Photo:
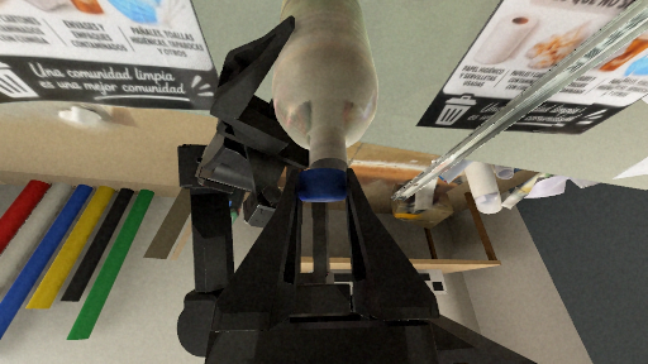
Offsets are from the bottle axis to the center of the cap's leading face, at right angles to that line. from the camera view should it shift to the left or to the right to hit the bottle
to the right
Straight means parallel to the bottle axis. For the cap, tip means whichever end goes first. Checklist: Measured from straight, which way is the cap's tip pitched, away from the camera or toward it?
The tip is pitched 16° toward the camera.
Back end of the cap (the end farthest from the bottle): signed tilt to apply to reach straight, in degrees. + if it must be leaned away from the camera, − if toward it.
-16°
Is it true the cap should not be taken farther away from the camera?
No
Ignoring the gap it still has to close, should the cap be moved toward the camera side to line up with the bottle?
No
